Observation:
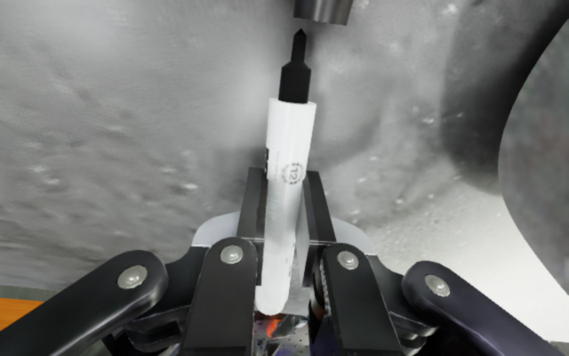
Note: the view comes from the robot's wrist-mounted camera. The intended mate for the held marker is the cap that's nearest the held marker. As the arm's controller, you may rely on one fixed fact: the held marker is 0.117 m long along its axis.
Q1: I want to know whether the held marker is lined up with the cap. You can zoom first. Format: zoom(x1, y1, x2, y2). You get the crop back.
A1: zoom(240, 0, 400, 160)
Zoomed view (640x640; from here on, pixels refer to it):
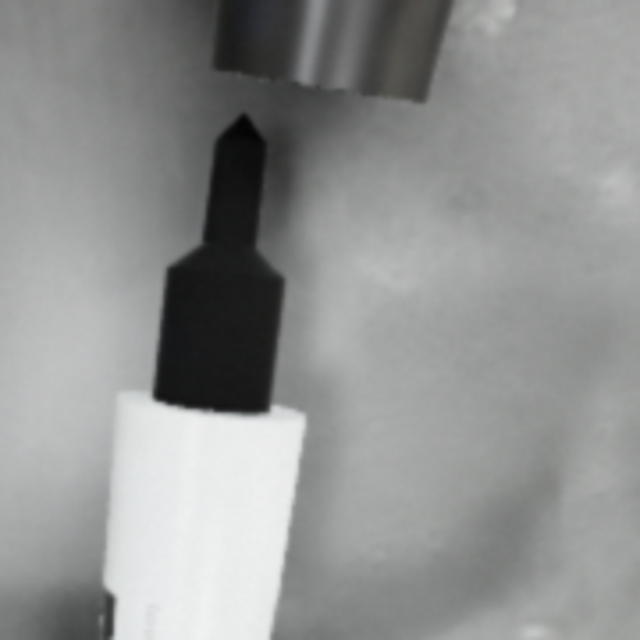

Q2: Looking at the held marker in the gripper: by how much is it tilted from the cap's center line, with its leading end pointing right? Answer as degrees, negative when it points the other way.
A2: -2.3

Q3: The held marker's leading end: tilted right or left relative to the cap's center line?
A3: left

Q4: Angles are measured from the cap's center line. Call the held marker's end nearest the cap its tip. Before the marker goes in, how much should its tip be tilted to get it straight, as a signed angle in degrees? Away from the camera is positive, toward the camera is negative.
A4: -9.6°
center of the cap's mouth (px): [318, 87]
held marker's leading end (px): [244, 111]
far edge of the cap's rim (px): [316, 87]
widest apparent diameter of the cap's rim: 145 px
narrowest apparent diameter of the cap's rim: 1 px
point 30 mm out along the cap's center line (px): [248, 480]
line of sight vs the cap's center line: 89.5°
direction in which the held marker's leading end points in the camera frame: [0.10, -0.91, -0.41]
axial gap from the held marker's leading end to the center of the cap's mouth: 2.2 mm
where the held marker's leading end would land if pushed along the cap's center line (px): [250, 76]
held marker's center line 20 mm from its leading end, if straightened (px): [205, 384]
